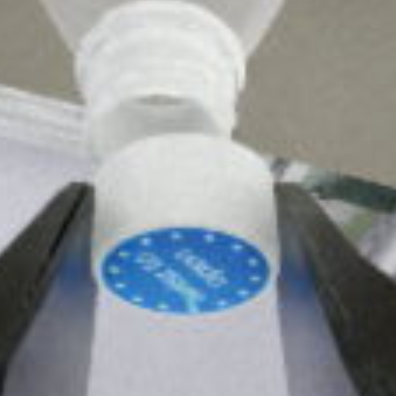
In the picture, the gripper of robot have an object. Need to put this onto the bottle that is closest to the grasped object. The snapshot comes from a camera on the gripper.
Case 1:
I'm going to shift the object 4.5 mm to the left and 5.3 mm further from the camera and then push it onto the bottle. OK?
No. That move goes the wrong way. Tilt the object's rear end 9.3° nearer to the camera, pivoting on its leading end. Move the object 4.5 mm to the left and 5.3 mm nearer to the camera. Then slide it straight on.
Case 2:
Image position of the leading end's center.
(184, 188)
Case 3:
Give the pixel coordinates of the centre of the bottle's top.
(158, 145)
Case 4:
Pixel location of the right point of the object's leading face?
(274, 189)
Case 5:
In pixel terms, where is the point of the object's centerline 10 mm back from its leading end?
(184, 242)
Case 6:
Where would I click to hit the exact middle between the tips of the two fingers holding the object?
(184, 175)
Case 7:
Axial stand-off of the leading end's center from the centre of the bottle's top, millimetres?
4.7 mm
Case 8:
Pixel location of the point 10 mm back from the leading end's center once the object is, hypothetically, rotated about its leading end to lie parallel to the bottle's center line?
(184, 235)
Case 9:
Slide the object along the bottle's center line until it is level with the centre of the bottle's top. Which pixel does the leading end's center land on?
(184, 168)
